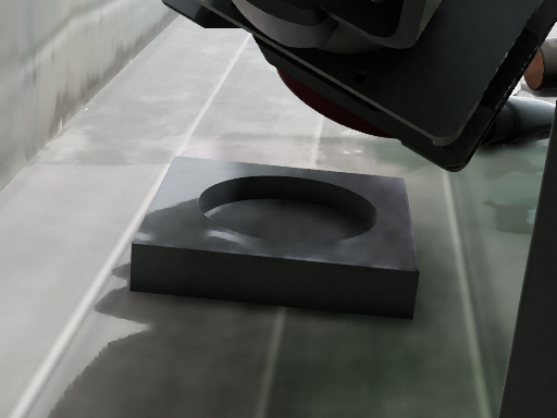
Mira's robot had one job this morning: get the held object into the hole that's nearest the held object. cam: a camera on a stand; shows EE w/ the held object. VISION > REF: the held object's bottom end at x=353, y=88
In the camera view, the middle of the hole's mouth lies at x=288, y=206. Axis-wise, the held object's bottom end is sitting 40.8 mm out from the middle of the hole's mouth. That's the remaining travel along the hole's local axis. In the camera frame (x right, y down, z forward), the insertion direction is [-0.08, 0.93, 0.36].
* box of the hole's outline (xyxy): [198, 175, 377, 242]
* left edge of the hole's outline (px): x=199, y=197
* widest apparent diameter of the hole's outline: 180 px
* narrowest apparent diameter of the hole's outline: 65 px
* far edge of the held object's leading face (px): x=360, y=53
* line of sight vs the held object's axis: 65 degrees
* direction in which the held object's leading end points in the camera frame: [-0.35, 0.76, 0.55]
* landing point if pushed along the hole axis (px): x=342, y=187
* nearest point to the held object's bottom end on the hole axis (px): x=298, y=101
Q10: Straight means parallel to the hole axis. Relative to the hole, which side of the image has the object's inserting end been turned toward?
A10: Left
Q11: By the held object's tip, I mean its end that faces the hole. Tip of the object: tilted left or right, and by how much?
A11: Left by 17°
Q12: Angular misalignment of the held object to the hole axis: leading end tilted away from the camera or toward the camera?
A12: away
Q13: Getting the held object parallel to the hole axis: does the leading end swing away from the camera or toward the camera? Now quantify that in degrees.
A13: toward, 13 degrees
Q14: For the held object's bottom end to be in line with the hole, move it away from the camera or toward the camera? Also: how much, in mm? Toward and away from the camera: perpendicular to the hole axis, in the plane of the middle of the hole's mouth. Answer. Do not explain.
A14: toward, 26.7 mm
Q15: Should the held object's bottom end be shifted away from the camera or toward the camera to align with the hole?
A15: toward
